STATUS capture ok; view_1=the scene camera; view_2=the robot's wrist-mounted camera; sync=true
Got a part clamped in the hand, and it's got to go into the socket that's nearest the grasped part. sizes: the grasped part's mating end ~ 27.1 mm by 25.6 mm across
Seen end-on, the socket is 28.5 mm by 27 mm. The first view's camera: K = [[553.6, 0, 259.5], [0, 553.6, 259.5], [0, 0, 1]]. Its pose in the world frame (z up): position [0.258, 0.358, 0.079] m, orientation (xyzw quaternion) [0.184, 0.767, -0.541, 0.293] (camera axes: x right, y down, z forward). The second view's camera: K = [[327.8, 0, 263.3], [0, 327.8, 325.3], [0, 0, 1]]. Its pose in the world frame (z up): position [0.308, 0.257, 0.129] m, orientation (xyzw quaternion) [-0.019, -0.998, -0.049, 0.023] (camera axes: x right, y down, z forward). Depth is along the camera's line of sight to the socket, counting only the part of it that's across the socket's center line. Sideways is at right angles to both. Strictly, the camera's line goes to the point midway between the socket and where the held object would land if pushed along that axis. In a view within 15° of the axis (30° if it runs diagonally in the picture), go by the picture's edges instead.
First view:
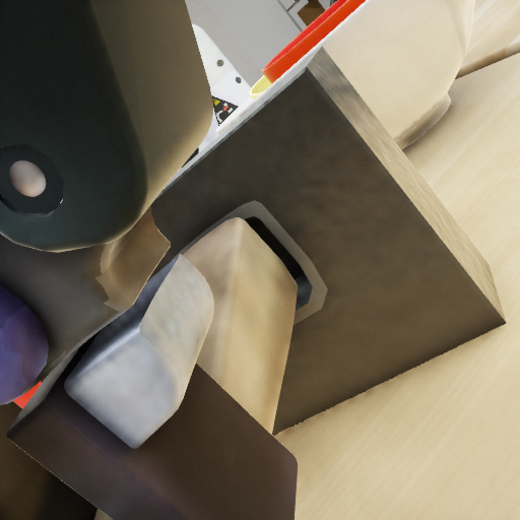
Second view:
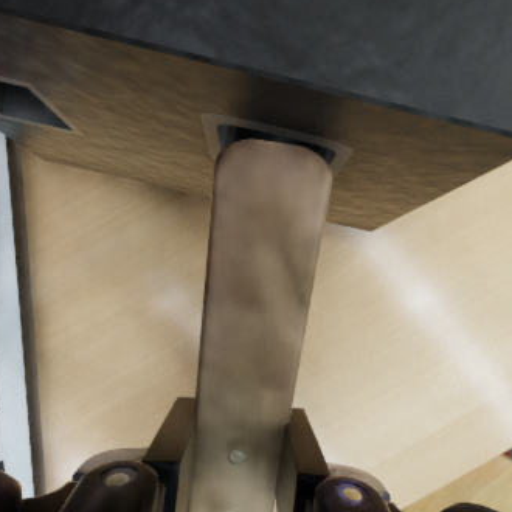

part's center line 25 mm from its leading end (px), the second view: x=261, y=264
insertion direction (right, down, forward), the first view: [0.21, -0.48, 0.85]
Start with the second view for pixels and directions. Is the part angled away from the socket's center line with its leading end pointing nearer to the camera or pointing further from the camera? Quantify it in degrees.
0°
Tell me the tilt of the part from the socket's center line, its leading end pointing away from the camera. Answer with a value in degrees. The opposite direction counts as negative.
0
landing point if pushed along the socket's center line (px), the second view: x=274, y=155
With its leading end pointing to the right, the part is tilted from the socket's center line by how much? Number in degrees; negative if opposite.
-4
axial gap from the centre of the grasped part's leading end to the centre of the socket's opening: 1 mm
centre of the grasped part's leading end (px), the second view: x=273, y=161
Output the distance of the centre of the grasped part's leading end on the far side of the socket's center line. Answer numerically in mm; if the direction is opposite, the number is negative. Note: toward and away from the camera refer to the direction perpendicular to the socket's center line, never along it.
-4
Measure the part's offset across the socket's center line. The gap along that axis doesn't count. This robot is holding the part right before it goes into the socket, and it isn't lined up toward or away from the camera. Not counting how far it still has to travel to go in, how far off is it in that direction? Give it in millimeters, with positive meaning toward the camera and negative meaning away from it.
+4 mm
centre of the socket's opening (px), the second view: x=273, y=161
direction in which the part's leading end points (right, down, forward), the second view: [0.12, -0.99, -0.10]
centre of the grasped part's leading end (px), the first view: x=240, y=271
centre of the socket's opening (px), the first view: x=250, y=279
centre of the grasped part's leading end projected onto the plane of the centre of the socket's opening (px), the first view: x=241, y=268
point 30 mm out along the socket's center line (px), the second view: x=250, y=277
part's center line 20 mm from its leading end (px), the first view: x=224, y=311
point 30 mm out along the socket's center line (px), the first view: x=219, y=349
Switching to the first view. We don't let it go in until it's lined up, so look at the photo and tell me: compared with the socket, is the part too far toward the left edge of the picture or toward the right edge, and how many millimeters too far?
Toward the left edge, 3 mm
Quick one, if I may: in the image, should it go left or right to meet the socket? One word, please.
right
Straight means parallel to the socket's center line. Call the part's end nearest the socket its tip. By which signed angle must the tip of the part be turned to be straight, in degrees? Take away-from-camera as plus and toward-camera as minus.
-4°
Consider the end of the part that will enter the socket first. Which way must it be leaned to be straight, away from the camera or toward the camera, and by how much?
Toward the camera, 4°
